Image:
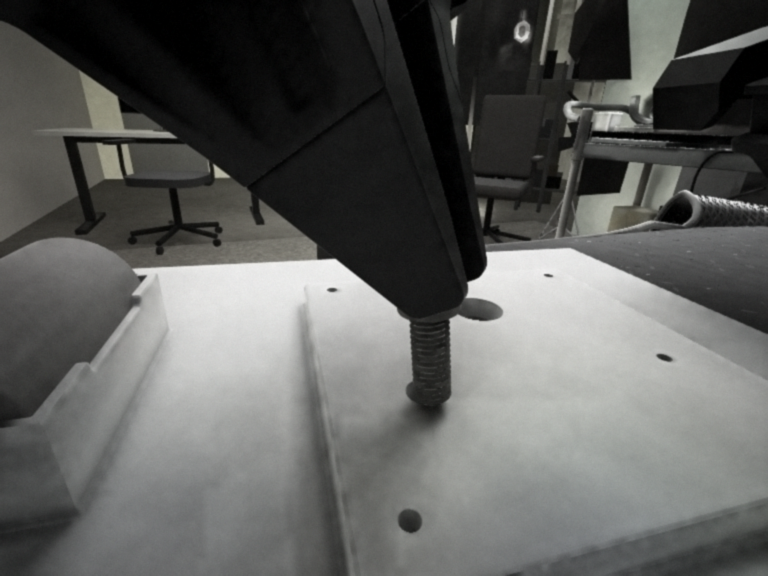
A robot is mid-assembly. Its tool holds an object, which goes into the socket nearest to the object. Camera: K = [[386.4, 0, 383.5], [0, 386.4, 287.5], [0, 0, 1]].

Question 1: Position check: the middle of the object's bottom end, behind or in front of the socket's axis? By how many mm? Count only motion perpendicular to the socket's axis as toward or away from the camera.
3.5 mm in front
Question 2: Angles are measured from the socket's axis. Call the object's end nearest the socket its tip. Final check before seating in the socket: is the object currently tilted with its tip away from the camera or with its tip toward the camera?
It is tilted with its tip 2° toward the camera.
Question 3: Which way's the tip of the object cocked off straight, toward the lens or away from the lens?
Toward
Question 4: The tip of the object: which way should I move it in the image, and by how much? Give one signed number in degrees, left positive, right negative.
7°
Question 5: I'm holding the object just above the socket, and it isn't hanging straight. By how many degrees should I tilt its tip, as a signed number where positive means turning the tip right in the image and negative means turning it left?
-7°
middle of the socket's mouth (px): (425, 391)
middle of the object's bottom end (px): (432, 395)
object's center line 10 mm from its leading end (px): (430, 354)
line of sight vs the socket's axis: 52°
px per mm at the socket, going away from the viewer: 2.7
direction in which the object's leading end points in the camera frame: [0.08, 0.94, 0.34]
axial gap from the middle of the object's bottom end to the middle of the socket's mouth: 2.0 mm
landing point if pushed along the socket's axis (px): (431, 402)
